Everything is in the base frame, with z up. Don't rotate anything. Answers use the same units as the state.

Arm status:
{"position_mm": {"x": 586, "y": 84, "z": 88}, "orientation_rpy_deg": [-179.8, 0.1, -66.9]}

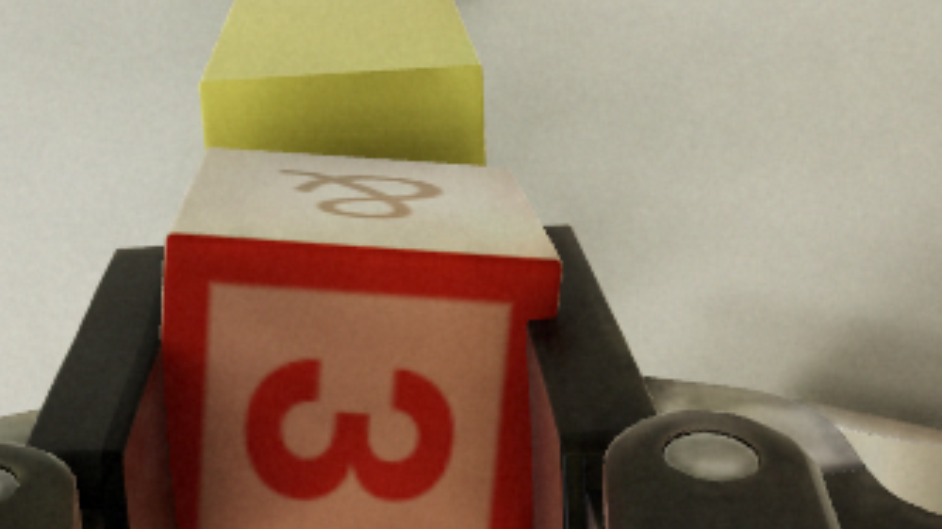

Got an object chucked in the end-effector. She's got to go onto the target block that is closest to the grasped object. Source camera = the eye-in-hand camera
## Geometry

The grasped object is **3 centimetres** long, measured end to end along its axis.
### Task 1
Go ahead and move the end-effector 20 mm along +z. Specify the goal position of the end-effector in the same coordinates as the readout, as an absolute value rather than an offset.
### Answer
{"x": 586, "y": 84, "z": 108}
